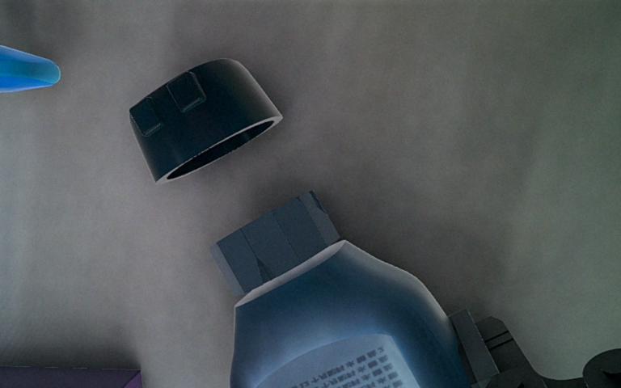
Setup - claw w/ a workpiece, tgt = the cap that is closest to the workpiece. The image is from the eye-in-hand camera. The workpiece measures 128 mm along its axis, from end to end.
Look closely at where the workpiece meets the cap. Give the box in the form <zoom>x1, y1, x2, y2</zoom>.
<zoom>50, 28, 410, 388</zoom>
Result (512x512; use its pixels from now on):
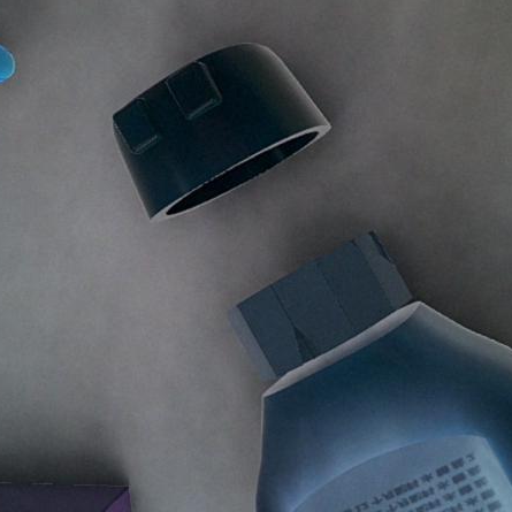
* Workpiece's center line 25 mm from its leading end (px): (359, 375)
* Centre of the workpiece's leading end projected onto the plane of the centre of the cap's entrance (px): (246, 173)
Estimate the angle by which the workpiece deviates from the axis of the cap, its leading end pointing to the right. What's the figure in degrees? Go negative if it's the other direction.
0.9
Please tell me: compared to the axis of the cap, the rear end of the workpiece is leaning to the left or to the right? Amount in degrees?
Left, 0.9°
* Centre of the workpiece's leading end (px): (301, 269)
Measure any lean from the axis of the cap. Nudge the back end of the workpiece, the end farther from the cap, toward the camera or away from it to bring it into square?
Away from it
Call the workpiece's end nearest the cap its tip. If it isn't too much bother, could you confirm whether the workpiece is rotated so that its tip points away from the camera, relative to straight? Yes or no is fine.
Yes
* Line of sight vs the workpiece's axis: 87.6°
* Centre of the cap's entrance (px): (244, 173)
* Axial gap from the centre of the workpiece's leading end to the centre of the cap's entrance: 23 mm
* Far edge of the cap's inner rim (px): (248, 180)
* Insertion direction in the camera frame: [-0.48, -0.87, -0.08]
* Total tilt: 6.6°
